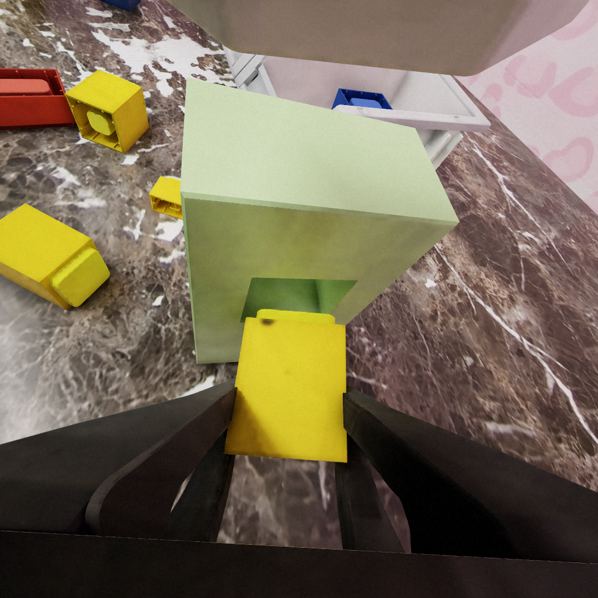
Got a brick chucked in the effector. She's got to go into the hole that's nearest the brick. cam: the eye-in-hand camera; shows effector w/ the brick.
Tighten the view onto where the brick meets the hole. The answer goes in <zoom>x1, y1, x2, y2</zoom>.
<zoom>140, 220, 470, 550</zoom>
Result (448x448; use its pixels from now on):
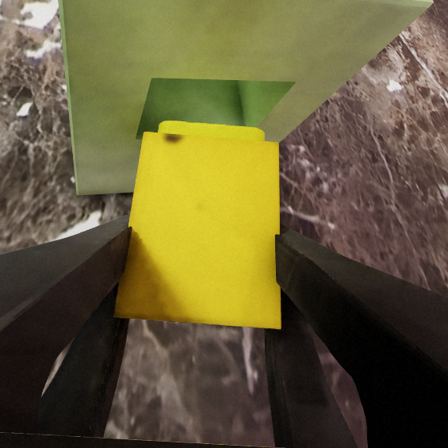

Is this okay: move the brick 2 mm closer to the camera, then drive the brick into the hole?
Not yet. Swing the brick's back end 11° right and 3° farther from the camera, pivoting on its leading end. Roll it 13° clockwise, as seen from its back end. Then make that move, and slide it straight in.
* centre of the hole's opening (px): (208, 113)
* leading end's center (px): (210, 144)
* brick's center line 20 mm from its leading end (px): (204, 217)
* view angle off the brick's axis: 67°
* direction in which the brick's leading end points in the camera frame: [0.06, -0.88, 0.47]
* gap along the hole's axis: 8 mm
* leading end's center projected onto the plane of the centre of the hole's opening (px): (206, 117)
